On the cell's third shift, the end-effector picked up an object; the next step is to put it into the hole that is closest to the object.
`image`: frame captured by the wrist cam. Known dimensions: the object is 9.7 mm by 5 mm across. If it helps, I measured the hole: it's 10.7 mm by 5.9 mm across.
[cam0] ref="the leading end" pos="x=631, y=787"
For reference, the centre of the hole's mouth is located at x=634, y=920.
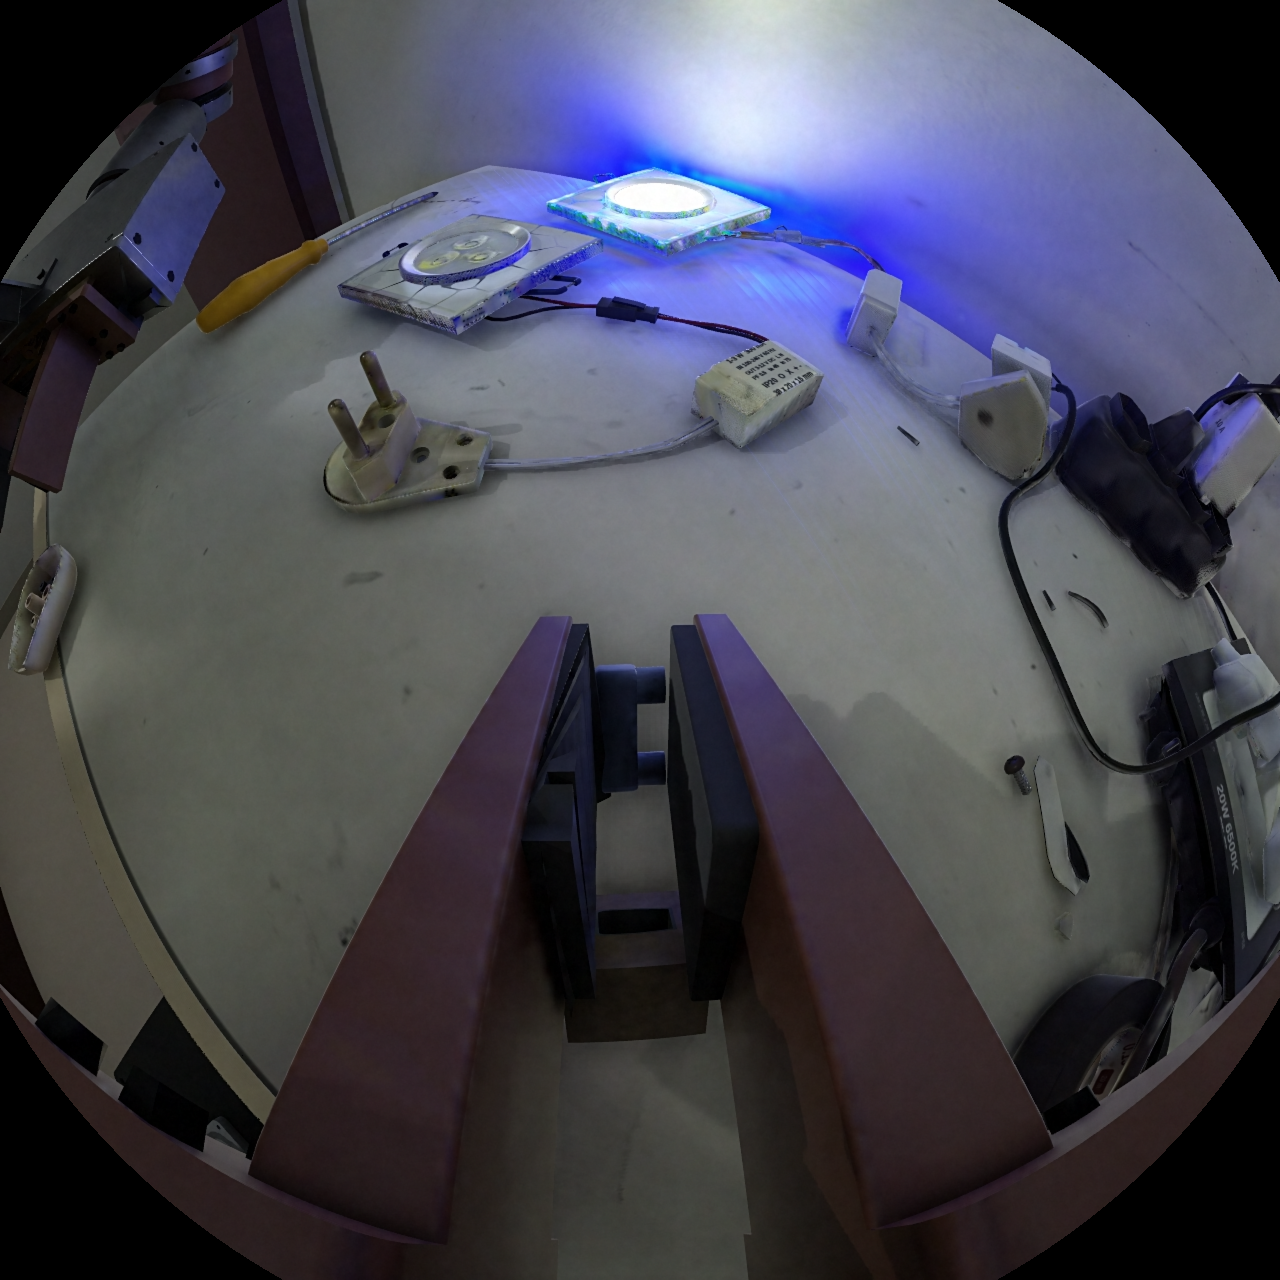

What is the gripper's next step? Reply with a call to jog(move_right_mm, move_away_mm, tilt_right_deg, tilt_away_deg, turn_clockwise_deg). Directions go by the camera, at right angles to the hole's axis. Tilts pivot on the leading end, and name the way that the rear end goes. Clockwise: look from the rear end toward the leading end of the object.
jog(0.2, -8.2, 1, 7, -2)
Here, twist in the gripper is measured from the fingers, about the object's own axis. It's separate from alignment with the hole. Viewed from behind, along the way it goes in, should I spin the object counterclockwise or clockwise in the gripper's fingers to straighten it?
clockwise
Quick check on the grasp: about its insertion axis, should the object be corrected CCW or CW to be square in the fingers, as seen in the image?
CW
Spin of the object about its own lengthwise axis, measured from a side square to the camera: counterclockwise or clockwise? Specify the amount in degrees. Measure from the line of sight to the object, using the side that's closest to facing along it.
Counterclockwise, 3°
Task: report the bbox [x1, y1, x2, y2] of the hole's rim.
[596, 907, 674, 934]
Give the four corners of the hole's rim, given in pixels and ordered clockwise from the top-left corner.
x=596, y=910, x=668, y=907, x=674, y=930, x=597, y=934
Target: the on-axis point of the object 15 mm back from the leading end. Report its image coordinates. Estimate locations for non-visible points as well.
x=629, y=689
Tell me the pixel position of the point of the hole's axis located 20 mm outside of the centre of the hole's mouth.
x=633, y=797
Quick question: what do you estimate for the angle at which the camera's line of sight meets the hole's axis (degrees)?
53°
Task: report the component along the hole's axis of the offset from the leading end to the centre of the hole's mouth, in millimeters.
18 mm
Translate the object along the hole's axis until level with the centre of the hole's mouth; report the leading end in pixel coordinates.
x=632, y=890
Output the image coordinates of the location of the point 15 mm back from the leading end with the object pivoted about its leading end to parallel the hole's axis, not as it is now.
x=631, y=686
